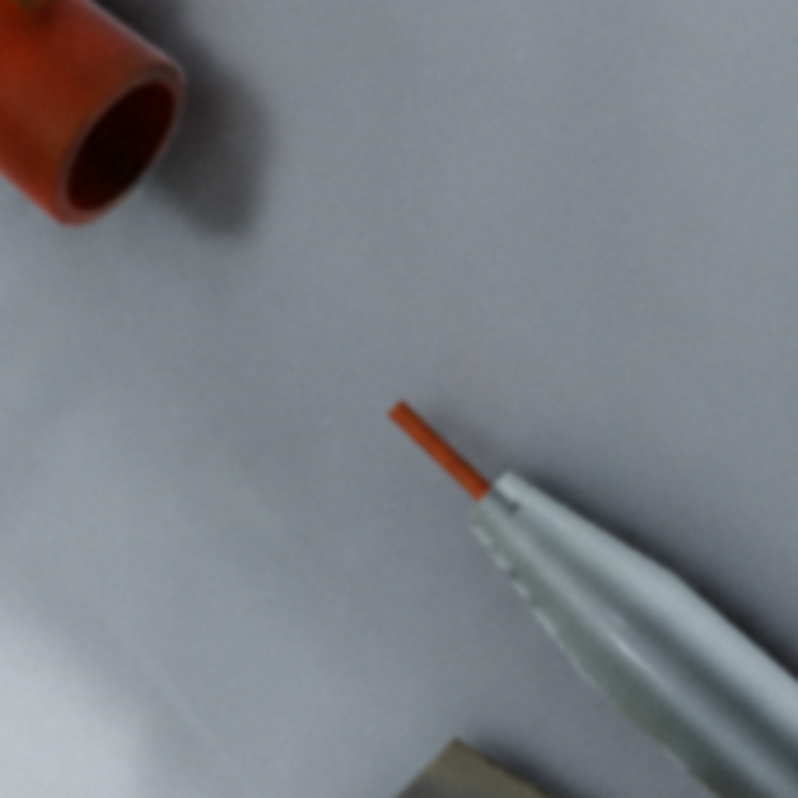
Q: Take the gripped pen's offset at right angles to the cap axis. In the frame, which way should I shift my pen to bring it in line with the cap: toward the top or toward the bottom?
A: top

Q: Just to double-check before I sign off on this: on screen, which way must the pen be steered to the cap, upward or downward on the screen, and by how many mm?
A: Upward, 3 mm

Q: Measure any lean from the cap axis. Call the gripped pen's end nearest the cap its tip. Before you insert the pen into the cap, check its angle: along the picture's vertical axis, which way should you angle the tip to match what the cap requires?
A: Down

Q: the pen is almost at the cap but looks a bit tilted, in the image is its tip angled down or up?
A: its tip is angled up.

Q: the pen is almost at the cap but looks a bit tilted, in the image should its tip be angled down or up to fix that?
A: its tip should be angled down.

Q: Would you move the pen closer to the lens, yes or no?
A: Yes

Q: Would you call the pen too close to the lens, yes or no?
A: No
